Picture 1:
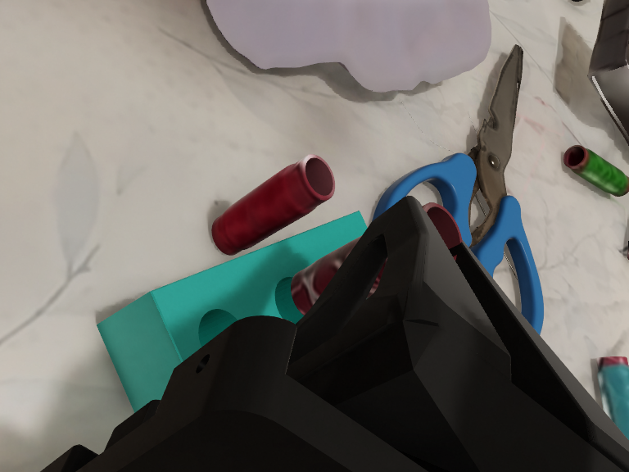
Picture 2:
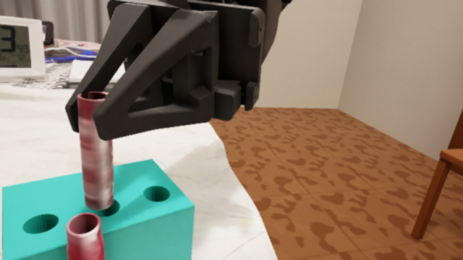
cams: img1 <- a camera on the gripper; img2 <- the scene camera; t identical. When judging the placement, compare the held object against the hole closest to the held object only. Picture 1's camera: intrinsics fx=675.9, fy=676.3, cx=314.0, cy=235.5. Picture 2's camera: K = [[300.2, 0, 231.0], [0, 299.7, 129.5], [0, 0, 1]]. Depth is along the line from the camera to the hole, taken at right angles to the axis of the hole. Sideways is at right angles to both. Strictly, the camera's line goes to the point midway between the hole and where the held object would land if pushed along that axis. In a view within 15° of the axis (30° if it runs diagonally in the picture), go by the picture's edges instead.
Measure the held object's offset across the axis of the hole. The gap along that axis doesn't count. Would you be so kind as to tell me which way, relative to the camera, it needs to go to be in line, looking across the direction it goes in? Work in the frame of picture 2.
Away from the camera
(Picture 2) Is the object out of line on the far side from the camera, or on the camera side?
On the camera side, 1.0 mm.
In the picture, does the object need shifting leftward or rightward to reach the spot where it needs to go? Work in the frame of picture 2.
It needs shifting rightward.
